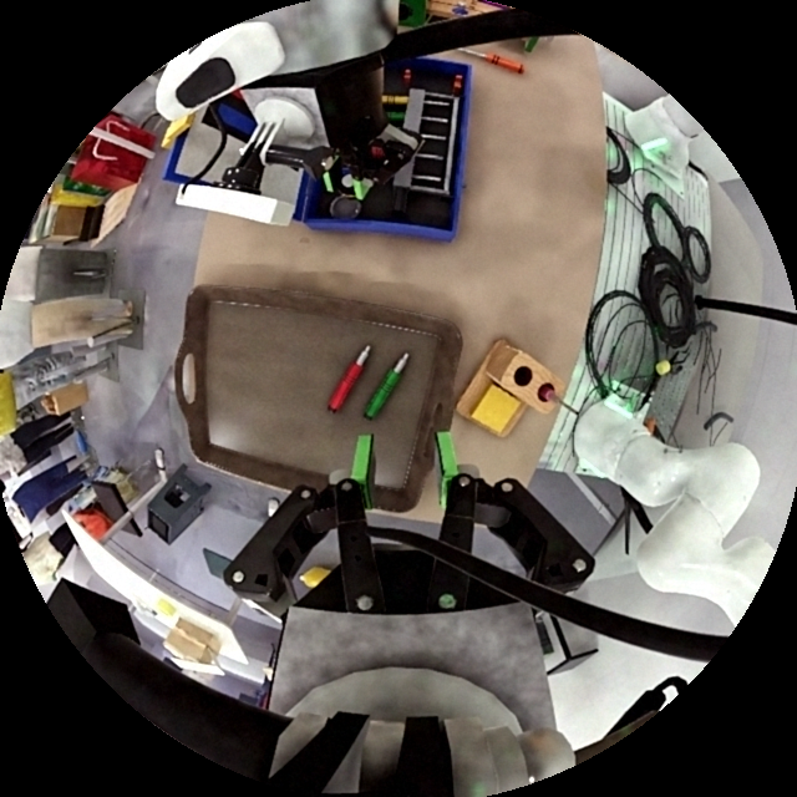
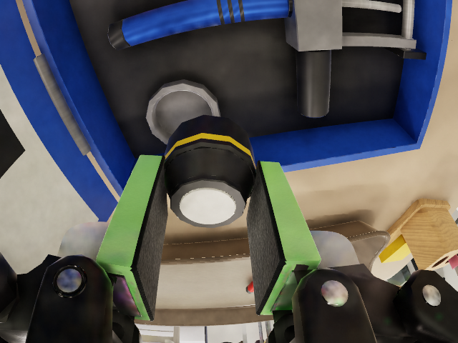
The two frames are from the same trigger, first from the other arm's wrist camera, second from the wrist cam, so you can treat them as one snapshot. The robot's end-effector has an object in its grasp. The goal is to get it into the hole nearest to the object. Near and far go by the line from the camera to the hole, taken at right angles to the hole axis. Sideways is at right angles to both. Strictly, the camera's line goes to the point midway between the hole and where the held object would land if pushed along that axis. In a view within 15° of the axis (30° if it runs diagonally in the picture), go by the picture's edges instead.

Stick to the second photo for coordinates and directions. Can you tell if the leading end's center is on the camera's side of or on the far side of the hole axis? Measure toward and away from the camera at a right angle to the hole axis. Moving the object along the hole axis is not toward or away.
Camera's side
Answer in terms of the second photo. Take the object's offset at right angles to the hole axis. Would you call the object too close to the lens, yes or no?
Yes
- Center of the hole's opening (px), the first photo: (345, 207)
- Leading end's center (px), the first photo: (353, 189)
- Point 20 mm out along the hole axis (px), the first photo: (342, 202)
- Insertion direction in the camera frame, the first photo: [0.01, -0.31, 0.95]
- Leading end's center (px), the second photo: (209, 150)
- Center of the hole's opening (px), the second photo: (182, 118)
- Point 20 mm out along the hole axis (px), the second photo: (178, 140)
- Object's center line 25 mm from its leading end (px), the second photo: (207, 208)
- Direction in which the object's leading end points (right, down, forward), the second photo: [-0.04, -0.67, 0.74]
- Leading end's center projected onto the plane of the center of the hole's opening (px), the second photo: (210, 98)
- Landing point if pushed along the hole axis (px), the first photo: (359, 202)
